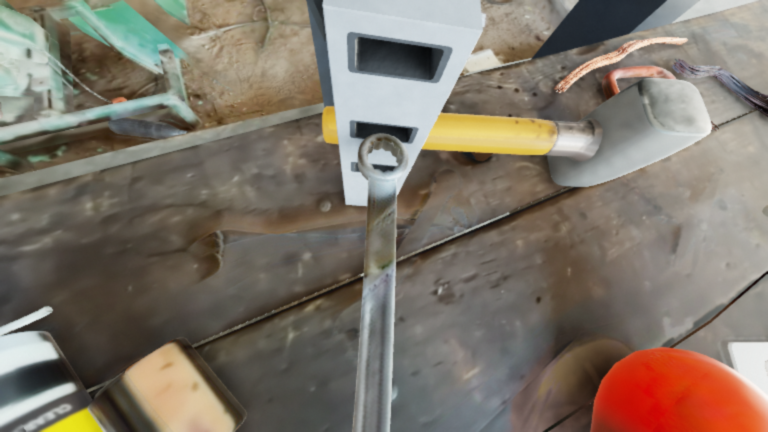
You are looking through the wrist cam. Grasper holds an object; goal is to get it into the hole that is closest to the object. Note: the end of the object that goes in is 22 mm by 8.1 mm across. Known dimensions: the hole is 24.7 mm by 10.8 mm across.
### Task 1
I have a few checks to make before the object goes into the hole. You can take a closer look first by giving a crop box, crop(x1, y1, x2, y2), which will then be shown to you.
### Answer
crop(290, 90, 520, 320)
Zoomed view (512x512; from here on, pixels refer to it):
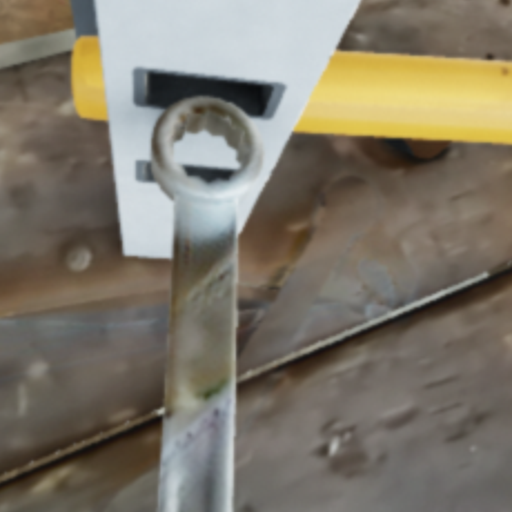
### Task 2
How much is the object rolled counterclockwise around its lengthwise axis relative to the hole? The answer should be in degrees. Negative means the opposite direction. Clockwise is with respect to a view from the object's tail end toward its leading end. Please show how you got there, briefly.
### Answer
Across its leading end, its midline runs from [180, 103] to [233, 110]
Matched to the hole, that would run from [180, 103] to [233, 109]
So it's rolled about 1° clockwise
=> -1
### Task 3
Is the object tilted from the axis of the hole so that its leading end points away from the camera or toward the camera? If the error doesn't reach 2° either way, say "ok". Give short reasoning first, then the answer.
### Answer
If it were straight, the object would be seen about 57° from end-on
It's seen about 56° from end-on
Its tail end leans 57 - 56 = 1° toward the camera, so its leading end points away from the camera
=> ok
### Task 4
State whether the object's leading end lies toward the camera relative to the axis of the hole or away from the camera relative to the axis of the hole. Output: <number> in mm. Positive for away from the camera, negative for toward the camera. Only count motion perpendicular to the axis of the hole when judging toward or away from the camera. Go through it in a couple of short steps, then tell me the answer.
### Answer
Leading end at [207, 106], hole at [207, 95]
Gap along the axis ≈ 0.3 mm
Pushed straight in, it lands at [207, 105]
Its miss has a component of 10.2 px away from the camera
Scale that way ≈ 2.91 px/mm
Offset = 10.2 / 2.91 = 3.5 mm
=> 3.5
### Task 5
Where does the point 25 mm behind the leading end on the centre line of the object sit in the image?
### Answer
[200, 220]
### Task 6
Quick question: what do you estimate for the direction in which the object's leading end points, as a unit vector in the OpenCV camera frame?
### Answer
[0.05, -0.96, 0.28]
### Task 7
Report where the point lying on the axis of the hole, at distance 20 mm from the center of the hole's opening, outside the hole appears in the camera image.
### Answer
[203, 188]
